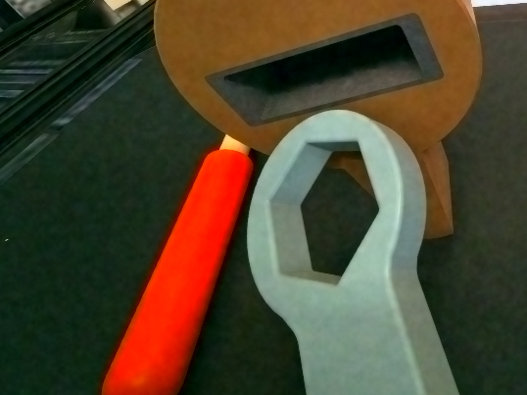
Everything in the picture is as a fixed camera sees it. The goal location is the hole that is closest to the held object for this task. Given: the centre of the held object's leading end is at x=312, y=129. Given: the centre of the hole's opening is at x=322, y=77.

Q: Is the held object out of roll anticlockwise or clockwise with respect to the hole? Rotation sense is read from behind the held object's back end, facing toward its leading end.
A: anticlockwise

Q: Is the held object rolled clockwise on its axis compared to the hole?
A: no

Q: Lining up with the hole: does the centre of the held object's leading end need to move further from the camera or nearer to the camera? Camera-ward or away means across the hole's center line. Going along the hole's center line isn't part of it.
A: nearer

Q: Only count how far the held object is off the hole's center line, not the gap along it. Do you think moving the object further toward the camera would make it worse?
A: No

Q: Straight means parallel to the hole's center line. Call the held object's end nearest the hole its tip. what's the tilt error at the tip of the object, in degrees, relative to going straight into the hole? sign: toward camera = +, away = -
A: +2°

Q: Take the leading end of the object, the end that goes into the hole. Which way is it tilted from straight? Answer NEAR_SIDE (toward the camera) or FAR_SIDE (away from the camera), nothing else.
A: NEAR_SIDE
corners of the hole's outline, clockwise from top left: x=221, y=77, x=399, y=23, x=425, y=77, x=261, y=120
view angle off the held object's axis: 58°
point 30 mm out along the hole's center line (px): x=281, y=210
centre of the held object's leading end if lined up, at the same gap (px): x=319, y=87
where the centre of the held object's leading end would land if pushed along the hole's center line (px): x=315, y=119
